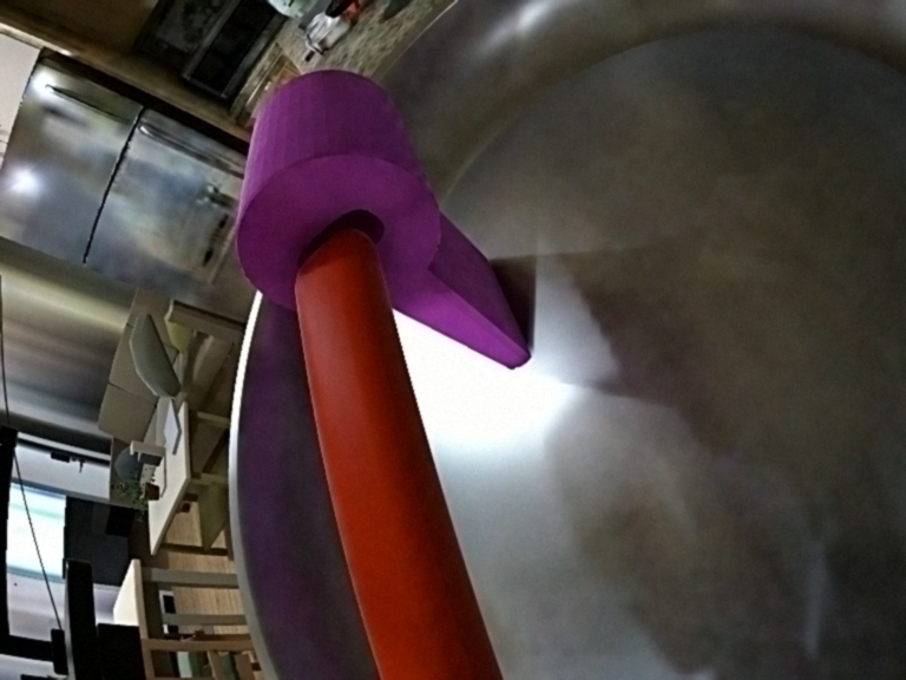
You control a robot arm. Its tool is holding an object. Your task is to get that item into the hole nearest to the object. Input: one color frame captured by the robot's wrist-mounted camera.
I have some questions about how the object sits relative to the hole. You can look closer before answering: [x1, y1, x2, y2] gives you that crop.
[120, 130, 540, 550]
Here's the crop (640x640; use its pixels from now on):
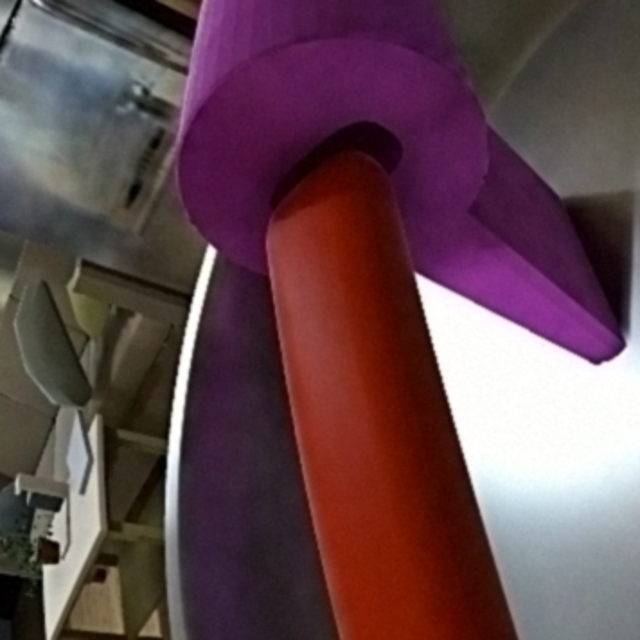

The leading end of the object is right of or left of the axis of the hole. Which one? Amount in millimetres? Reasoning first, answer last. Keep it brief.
Leading end at [321, 181], hole at [335, 177]
Gap along the axis ≈ 0.6 mm
Pushed straight in, it lands at [321, 178]
Its miss has a component of 13.7 px left
Scale that way ≈ 8.2 px/mm
Offset = 13.7 / 8.2 = 1.7 mm
Final answer: Left, 1.7 mm

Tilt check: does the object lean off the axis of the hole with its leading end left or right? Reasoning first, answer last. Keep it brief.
Leading end at [321, 181]
50 mm back along its center line: [415, 601]
If it were straight, that would be at [392, 601]
The difference has a component of 22.5 px right
At about 12.34 px/mm, that's 22.5 / 12.34 = 1.8 mm
Its back end leans asin(1.8 / 50) = 2° that way, so its leading end points left
Final answer: Left

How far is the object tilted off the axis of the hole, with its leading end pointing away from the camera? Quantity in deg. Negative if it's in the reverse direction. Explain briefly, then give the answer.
Leading end at [321, 181]
50 mm back along its center line: [415, 601]
If it were straight, that would be at [392, 601]
The difference has a component of 4.5 px away from the camera
At about 2.95 px/mm, that's 4.5 / 2.95 = 1.5 mm
Its back end leans asin(1.5 / 50) = 2° that way, so its leading end points towards the camera
Final answer: -2

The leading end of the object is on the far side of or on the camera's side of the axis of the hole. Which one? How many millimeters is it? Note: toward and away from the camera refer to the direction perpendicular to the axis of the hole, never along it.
Camera's side, 0.2 mm

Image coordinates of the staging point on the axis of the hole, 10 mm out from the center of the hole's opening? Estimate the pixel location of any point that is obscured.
[343, 234]

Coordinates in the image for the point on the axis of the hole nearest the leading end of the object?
[335, 180]
